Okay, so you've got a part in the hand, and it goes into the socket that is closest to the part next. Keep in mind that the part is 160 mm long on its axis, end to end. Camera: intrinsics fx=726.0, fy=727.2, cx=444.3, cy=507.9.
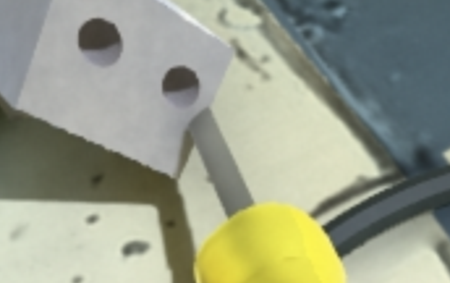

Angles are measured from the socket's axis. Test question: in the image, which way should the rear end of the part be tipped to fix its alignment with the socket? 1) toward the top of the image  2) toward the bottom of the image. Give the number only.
1

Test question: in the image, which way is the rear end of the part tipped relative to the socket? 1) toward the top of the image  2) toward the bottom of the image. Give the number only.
2

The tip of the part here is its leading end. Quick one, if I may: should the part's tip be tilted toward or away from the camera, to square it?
Toward

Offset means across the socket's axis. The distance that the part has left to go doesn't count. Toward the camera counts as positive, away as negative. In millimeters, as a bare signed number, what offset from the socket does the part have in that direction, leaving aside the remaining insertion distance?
-5

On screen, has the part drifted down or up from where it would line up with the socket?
Down

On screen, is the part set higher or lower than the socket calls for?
lower

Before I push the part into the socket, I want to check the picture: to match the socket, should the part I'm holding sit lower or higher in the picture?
higher
